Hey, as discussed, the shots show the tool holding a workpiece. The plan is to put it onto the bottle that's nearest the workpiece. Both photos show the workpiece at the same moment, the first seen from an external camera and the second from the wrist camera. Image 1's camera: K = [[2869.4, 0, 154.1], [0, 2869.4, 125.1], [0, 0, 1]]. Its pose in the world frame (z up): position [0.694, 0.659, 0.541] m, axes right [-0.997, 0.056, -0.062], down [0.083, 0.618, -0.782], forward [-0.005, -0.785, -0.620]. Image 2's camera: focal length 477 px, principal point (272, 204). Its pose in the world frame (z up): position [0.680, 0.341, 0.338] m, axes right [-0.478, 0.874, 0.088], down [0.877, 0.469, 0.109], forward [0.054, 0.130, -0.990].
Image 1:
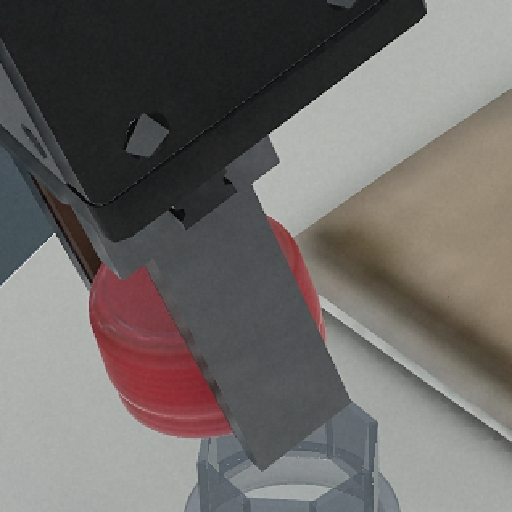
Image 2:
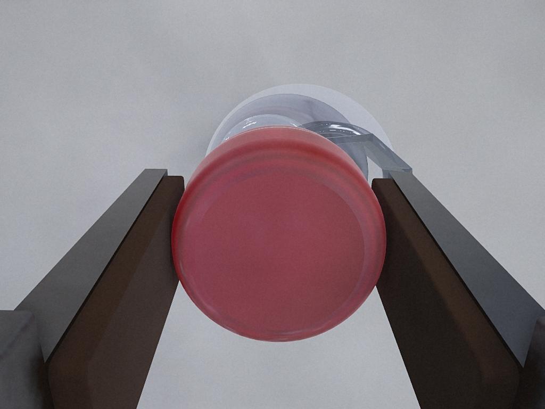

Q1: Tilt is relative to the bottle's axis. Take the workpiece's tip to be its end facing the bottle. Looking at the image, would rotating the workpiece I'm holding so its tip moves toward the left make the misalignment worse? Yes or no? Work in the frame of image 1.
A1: No

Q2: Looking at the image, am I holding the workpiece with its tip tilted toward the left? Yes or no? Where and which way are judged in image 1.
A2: No

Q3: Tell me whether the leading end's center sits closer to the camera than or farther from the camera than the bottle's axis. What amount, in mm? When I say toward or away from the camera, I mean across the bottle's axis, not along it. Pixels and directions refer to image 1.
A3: 12 mm farther

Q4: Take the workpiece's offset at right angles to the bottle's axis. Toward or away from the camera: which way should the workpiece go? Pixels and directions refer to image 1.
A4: Toward the camera

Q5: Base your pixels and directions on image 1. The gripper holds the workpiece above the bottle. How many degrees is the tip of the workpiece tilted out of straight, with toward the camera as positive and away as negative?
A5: -2°

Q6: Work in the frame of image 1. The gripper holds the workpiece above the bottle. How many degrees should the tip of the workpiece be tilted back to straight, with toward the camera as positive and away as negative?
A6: +2°

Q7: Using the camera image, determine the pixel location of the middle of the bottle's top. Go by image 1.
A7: (287, 443)

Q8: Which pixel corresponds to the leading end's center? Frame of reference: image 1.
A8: (221, 358)

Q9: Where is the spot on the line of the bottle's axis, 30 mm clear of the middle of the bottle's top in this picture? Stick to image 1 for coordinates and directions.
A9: (280, 287)

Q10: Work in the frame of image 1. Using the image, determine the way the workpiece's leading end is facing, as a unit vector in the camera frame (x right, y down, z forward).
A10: [0.27, 0.73, 0.62]

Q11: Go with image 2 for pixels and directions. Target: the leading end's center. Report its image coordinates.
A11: (277, 214)

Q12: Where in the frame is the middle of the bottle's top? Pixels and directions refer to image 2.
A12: (350, 201)

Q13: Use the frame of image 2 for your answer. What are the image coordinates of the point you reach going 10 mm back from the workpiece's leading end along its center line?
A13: (278, 234)

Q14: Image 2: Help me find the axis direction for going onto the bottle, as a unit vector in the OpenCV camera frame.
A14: [-0.09, -0.11, 0.99]

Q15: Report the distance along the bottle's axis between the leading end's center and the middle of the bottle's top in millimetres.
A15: 6 mm

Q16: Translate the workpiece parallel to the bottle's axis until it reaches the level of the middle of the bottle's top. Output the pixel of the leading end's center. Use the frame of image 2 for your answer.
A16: (273, 210)

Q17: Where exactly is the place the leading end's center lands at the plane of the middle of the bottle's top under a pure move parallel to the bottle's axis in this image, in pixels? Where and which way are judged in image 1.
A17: (223, 388)
